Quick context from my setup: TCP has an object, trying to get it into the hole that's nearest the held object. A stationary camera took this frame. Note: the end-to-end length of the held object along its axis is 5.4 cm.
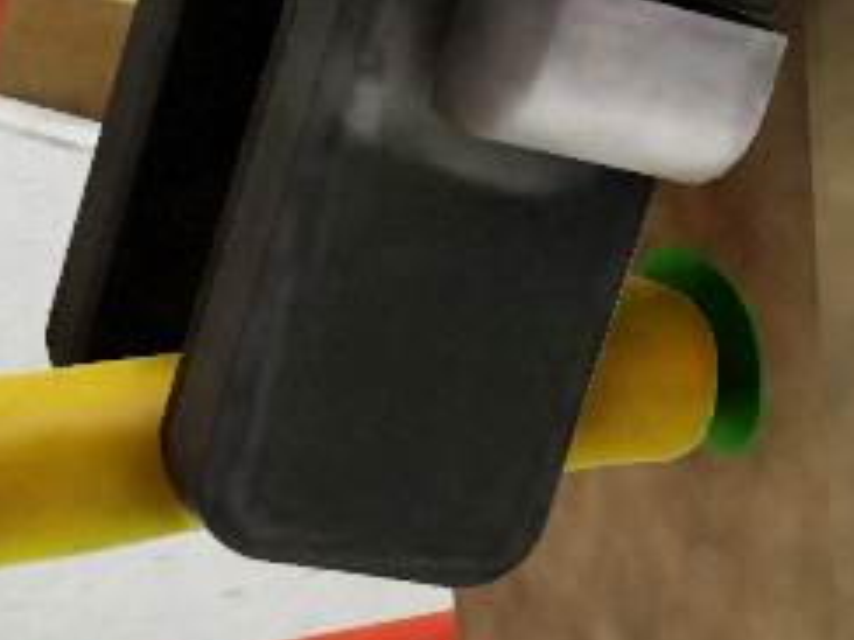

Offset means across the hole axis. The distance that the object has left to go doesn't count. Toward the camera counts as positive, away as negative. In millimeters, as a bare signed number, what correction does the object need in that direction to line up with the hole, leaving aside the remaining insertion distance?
-2
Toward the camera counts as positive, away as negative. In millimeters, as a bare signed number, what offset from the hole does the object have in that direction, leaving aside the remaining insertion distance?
2
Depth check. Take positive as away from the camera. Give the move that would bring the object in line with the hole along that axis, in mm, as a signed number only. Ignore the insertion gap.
+2
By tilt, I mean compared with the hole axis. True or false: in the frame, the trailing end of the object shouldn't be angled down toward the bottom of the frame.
False
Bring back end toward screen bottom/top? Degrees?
Toward screen bottom, 3°
